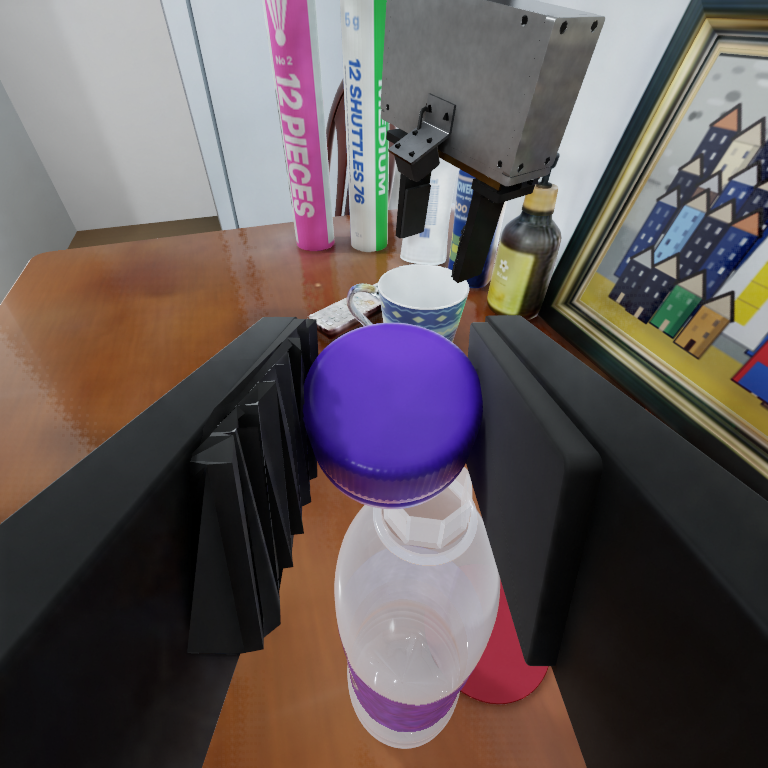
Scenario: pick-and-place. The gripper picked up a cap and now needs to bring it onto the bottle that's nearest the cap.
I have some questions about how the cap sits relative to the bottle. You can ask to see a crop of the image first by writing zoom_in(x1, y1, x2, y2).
zoom_in(180, 290, 620, 730)
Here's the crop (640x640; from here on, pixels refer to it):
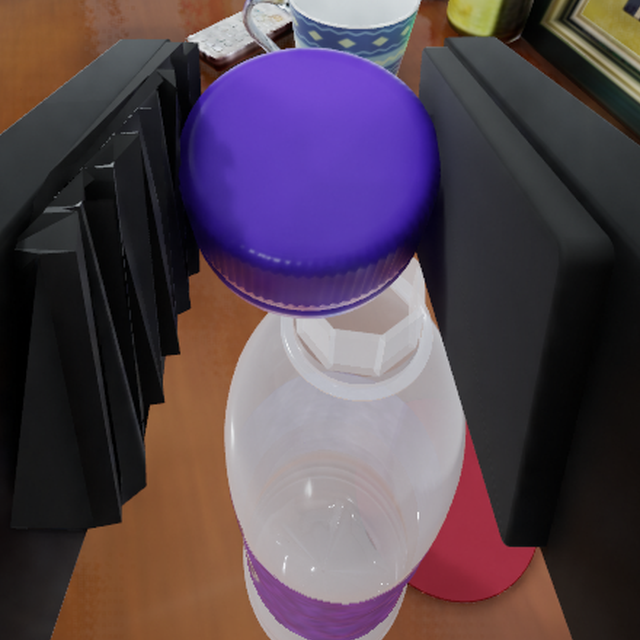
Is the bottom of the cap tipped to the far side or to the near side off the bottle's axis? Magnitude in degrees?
far side, 14°
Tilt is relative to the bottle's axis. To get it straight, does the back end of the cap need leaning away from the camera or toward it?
Away from the camera
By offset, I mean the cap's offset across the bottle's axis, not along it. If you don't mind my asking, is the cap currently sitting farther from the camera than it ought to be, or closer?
closer
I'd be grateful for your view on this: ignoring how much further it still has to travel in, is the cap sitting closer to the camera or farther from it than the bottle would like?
closer
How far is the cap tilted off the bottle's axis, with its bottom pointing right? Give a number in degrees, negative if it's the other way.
-1
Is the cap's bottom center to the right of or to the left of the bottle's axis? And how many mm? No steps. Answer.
left, 9 mm
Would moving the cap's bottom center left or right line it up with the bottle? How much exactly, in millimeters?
right, 9 mm
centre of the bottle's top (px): (362, 281)
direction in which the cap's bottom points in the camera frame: [0.00, 0.55, 0.84]
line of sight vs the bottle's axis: 34°
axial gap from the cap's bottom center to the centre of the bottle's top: 33 mm
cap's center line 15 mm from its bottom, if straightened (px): (309, 124)
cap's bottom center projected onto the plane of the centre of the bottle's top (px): (304, 336)
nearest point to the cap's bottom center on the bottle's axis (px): (379, 151)
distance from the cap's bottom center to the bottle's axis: 15 mm
